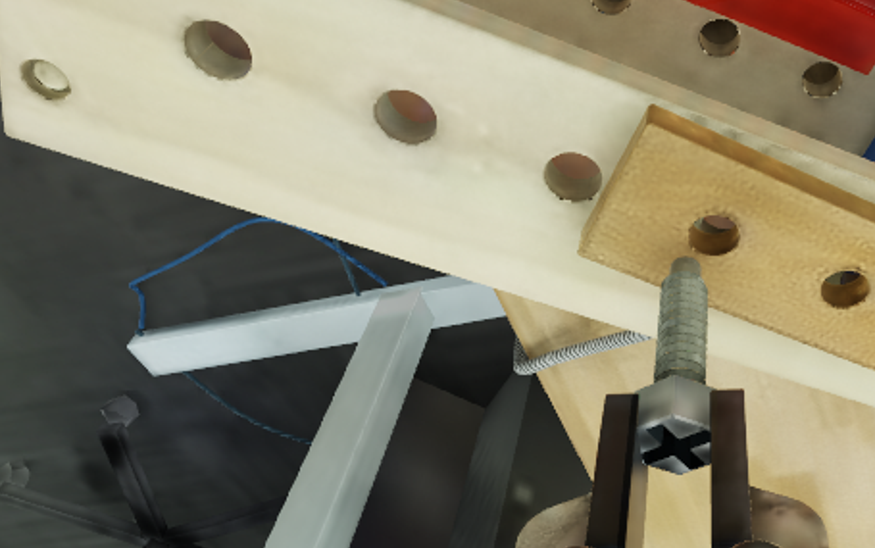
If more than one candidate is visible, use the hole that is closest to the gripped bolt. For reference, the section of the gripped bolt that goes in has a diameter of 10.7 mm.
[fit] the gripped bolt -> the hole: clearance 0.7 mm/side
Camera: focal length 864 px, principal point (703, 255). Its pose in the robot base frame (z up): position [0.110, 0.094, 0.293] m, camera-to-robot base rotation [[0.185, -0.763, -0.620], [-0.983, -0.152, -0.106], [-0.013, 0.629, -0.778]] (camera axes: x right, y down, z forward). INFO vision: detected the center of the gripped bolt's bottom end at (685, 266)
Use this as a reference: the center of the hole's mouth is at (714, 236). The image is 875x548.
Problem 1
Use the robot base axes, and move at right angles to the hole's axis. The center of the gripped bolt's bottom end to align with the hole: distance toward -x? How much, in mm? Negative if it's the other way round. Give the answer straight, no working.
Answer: -6.7

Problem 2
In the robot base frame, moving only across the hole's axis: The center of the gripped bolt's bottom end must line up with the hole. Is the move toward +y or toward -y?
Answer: -y

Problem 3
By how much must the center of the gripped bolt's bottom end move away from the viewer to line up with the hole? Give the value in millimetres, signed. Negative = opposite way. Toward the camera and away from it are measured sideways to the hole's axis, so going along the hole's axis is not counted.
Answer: -5.7

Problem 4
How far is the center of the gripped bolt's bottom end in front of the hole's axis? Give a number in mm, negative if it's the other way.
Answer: -5.7

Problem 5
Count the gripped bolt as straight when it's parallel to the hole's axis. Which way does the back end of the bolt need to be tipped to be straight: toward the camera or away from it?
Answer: The back end needs to be tipped toward the camera.

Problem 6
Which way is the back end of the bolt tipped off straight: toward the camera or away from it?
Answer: The back end is tipped away from the camera.

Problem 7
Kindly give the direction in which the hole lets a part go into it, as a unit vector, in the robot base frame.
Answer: [0.00, 0.00, -1.00]

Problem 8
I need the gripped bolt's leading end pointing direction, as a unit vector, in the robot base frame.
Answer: [0.06, 0.00, -1.00]

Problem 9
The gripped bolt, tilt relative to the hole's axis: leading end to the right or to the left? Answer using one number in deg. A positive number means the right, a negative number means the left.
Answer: 0
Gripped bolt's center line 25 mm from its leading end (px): (681, 345)
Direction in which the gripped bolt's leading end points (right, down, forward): [0.02, -0.67, 0.74]
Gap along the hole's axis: 4.5 mm
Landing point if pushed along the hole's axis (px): (686, 255)
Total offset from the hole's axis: 8.7 mm
